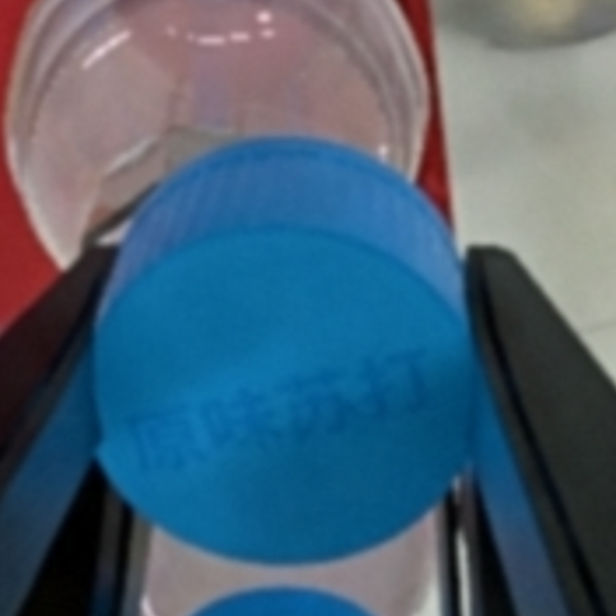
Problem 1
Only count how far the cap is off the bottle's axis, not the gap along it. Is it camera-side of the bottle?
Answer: Yes.
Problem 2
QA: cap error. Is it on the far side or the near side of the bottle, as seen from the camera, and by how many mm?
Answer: Near side, 3.5 mm
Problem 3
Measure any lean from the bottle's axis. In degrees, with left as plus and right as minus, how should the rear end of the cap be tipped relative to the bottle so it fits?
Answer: -4°
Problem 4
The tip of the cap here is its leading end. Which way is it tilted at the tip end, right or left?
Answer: right
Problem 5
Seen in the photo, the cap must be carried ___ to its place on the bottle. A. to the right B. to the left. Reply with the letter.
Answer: B
